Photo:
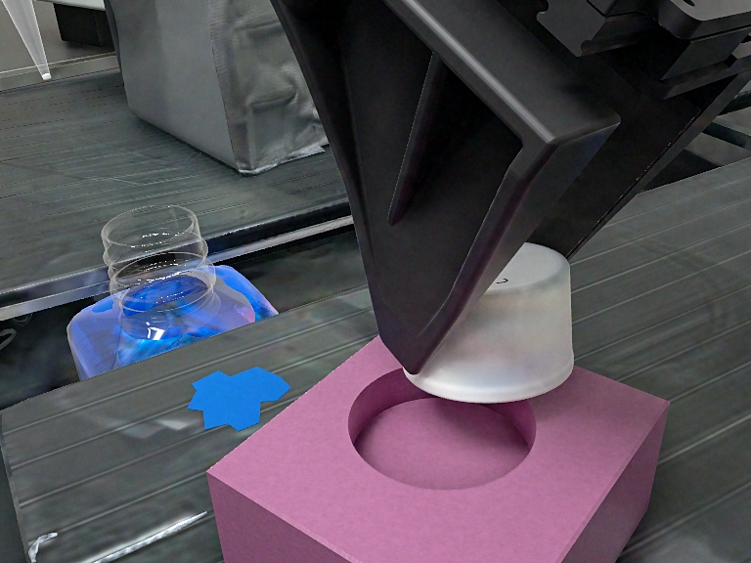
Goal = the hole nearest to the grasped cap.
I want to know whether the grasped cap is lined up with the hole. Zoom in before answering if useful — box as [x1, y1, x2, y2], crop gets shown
[230, 103, 690, 563]
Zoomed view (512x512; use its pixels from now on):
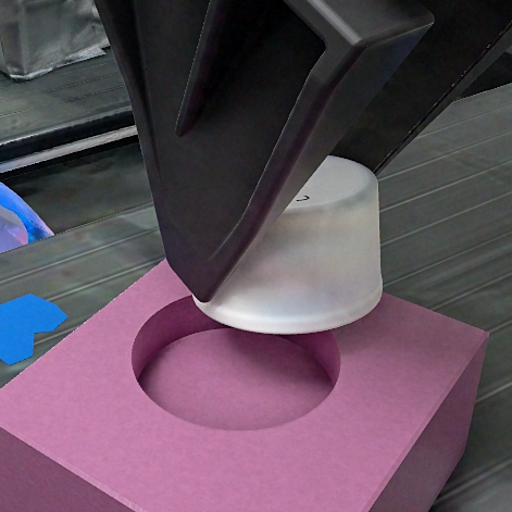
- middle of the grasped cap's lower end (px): [285, 289]
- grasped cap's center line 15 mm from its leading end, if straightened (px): [288, 232]
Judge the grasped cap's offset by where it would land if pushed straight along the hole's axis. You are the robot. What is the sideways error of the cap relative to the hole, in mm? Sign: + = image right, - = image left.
+10.2 mm
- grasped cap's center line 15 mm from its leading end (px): [283, 225]
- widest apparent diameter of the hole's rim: 209 px
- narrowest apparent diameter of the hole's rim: 141 px
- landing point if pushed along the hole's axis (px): [284, 306]
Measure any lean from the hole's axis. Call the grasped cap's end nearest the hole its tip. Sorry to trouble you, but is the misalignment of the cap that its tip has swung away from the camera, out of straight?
No
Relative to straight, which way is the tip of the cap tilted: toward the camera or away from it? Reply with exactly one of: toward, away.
toward
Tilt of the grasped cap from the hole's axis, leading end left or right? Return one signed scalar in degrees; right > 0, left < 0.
+3.8
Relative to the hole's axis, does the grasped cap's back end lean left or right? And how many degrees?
left, 3.8°
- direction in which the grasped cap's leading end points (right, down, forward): [0.08, 0.94, 0.34]
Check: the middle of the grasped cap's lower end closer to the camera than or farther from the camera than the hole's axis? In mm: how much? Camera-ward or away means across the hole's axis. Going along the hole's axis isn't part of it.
farther, 15.8 mm
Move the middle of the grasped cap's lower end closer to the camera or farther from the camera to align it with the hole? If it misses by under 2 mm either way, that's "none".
closer
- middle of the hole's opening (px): [235, 352]
